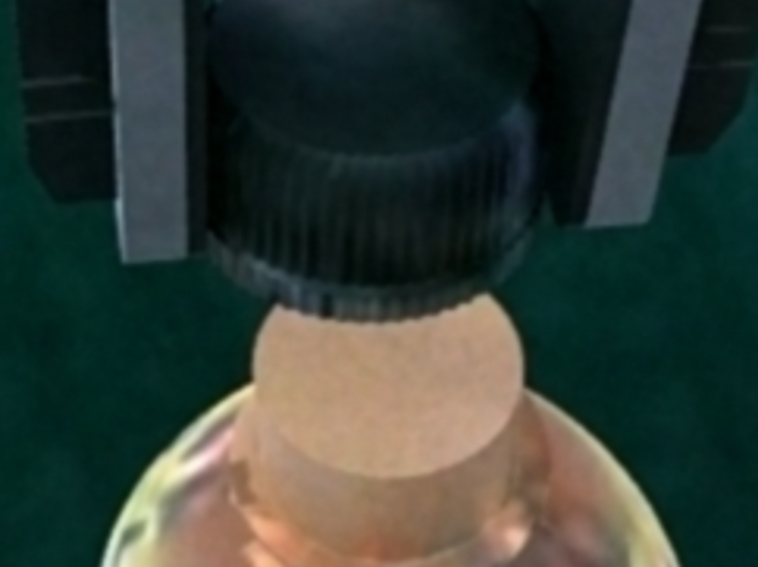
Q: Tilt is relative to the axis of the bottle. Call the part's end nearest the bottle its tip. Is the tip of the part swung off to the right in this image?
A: No.
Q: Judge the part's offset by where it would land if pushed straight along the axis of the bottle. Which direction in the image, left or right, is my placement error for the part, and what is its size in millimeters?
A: Left, 1.9 mm
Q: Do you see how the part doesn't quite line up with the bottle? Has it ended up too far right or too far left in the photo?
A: It's ended up too far left.
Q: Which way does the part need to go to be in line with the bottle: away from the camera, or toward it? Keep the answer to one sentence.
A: It needs to go away from the camera.
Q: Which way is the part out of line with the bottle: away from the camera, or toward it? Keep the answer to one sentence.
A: It is out of line toward the camera.
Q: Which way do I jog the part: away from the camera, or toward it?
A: away
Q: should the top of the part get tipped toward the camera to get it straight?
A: yes
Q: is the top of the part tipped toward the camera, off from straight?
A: no
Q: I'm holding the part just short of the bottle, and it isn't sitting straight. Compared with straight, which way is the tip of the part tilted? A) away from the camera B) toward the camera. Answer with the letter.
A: B
